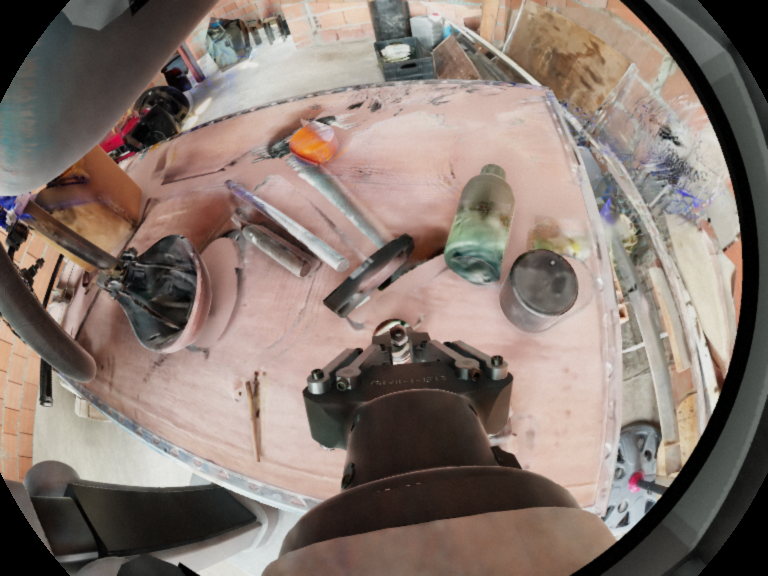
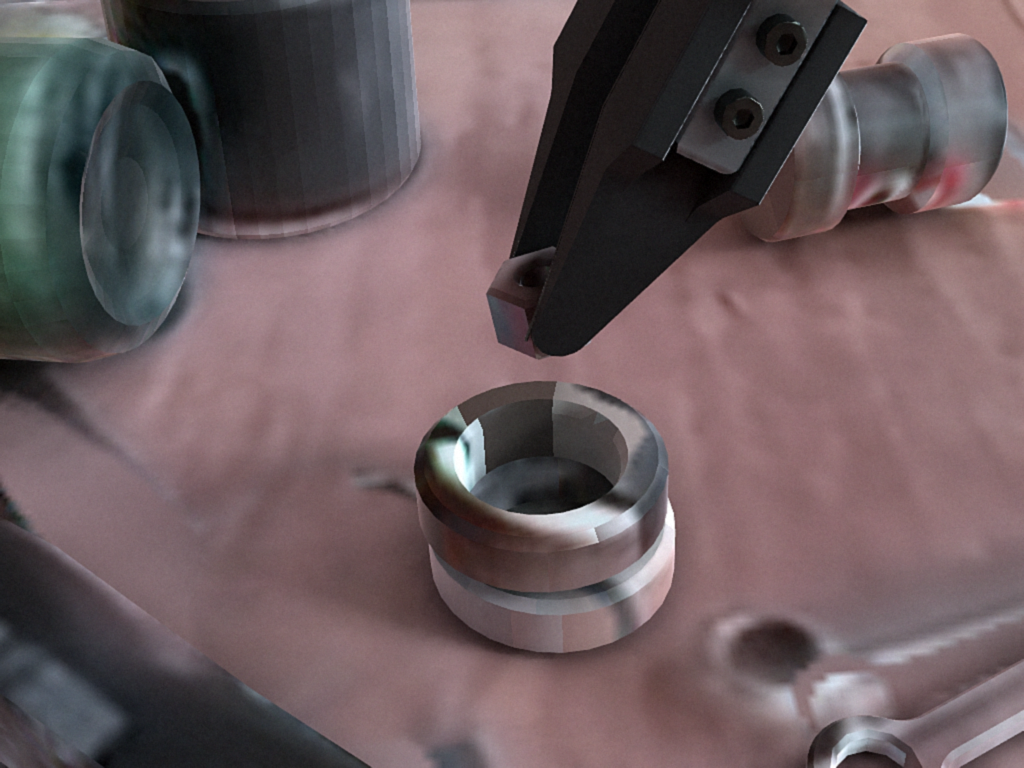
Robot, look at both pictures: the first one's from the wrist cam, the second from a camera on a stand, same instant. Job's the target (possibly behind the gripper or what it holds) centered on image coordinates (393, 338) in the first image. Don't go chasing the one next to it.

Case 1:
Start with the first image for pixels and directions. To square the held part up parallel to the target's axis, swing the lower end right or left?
Right

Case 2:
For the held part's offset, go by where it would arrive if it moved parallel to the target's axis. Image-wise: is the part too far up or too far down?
Too far down

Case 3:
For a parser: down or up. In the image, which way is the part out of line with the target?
down

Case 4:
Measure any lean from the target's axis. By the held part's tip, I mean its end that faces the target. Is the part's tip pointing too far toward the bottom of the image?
Yes
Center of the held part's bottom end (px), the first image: (398, 337)
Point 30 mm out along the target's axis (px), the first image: (389, 329)
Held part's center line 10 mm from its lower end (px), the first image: (398, 332)
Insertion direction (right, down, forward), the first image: [0.14, 0.39, 0.91]
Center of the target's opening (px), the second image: (540, 454)
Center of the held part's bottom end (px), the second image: (552, 331)
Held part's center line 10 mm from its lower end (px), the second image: (539, 272)
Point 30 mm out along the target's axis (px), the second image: (534, 289)
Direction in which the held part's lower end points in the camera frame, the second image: [0.20, 0.81, 0.56]
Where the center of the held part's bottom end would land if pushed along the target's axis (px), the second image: (554, 425)
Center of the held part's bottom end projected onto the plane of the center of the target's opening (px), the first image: (400, 342)

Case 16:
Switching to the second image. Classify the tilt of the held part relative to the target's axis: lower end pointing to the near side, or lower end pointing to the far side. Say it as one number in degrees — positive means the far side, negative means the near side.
-4

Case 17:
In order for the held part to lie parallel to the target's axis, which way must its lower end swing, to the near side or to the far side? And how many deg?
Far side, 4°
